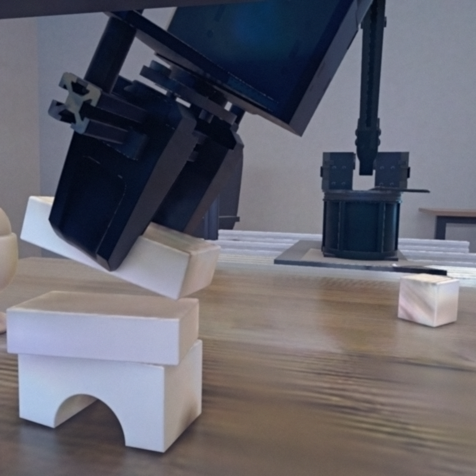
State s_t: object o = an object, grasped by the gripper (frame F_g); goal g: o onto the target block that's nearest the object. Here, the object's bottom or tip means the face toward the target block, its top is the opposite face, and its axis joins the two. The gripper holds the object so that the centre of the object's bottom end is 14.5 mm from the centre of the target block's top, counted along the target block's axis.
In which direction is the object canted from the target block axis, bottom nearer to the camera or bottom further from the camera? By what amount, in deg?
further, 7°
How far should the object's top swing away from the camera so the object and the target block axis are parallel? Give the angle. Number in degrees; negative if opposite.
7
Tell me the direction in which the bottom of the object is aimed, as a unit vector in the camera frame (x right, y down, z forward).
[-0.28, 0.95, 0.15]
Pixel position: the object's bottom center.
(118, 263)
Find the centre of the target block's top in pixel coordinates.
(108, 303)
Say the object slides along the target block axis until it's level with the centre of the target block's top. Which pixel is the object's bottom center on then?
(118, 304)
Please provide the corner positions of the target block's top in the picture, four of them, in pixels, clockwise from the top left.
(3, 308), (51, 290), (200, 298), (180, 319)
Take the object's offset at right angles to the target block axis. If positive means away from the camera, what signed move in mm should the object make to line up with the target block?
+3 mm
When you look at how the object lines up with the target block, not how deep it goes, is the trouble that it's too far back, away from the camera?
No
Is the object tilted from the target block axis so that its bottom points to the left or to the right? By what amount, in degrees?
left, 14°
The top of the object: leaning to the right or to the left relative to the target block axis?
right
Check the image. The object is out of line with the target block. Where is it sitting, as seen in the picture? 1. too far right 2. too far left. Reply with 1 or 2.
1
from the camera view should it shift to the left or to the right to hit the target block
to the left
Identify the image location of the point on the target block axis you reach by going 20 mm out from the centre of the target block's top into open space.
(108, 246)
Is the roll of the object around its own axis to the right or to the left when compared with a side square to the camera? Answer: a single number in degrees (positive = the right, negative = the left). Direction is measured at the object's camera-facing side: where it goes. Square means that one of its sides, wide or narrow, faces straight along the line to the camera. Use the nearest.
-29
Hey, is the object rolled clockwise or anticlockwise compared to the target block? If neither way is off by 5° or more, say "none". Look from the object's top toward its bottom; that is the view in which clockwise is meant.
clockwise
